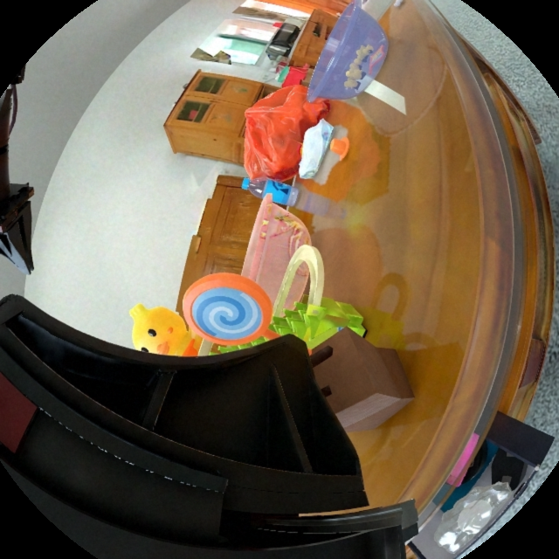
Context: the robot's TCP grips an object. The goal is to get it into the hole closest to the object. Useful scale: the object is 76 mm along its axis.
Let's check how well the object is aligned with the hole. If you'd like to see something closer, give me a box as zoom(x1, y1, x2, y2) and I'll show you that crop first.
zoom(190, 250, 380, 440)
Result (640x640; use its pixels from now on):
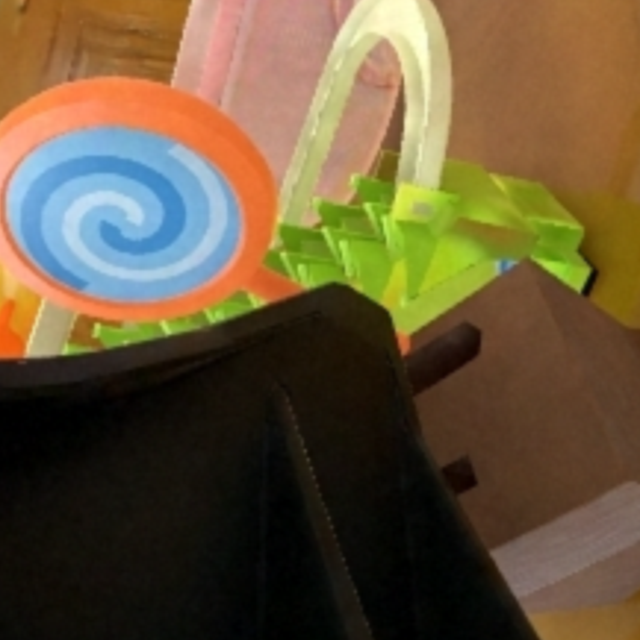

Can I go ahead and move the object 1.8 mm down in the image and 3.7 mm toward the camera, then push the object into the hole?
Not yet. Tilt the object's back end 10° toward the camera, pivoting on its leading end. Then make that move, and push it straight in.

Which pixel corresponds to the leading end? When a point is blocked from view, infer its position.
(404, 348)

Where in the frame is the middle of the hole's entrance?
(423, 368)

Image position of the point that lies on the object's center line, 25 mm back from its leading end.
(289, 295)

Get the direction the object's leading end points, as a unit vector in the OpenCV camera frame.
[0.77, 0.49, 0.40]

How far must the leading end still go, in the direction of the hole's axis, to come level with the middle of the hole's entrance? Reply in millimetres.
2.3 mm

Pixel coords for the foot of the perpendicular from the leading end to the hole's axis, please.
(415, 365)

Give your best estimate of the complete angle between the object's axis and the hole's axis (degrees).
10
